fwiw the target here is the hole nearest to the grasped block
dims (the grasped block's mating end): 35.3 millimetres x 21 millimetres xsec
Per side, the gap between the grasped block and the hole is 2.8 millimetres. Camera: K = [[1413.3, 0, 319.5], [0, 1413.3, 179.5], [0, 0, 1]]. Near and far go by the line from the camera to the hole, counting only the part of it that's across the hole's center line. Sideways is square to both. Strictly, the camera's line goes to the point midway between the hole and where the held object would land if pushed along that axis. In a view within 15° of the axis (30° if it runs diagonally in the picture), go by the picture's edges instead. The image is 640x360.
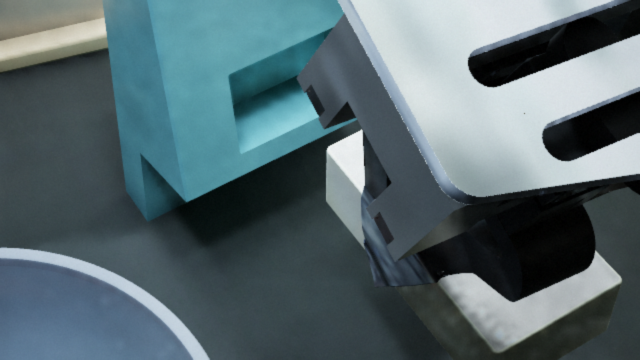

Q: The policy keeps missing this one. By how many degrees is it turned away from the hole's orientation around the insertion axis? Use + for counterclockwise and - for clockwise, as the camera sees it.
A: 2°
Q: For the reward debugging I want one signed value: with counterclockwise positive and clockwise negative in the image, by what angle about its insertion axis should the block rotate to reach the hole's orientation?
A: -2°
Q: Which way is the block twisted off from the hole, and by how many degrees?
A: Counterclockwise, 2°
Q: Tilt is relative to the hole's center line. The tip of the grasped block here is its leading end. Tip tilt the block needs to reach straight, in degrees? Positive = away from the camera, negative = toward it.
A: +10°
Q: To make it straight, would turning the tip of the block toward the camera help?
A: No
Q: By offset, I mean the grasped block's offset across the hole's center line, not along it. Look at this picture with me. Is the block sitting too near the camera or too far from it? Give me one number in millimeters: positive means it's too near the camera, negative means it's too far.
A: -1.6 mm
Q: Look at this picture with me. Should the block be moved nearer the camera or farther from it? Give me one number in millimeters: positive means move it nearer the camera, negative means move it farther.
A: +1.6 mm
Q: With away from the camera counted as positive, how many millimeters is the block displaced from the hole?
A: 1.6 mm
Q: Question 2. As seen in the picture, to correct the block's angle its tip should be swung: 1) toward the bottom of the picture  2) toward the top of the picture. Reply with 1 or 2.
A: 1
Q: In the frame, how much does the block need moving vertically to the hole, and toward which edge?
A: 2.3 mm, toward the bottom edge
